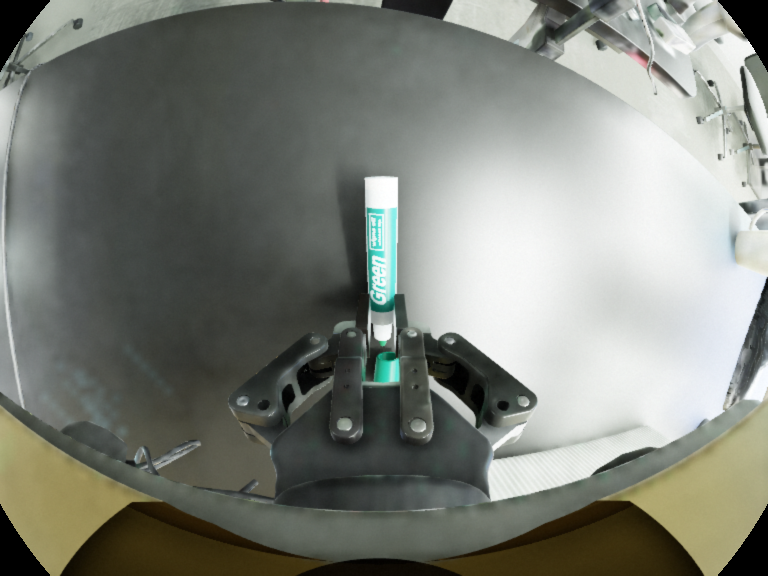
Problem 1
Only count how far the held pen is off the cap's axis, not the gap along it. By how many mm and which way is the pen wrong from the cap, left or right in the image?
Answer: 4.0 mm left
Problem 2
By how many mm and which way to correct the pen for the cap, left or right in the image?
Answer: 4.0 mm right
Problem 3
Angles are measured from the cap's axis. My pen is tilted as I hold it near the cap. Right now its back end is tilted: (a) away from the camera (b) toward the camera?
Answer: b
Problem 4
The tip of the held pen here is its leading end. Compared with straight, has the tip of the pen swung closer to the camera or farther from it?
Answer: farther
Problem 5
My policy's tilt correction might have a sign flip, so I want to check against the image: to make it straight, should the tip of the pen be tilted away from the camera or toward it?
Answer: The tip should be tilted toward the camera.
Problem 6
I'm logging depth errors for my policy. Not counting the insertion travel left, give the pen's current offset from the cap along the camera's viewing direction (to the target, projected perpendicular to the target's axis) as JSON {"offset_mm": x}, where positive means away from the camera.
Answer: {"offset_mm": 3.4}
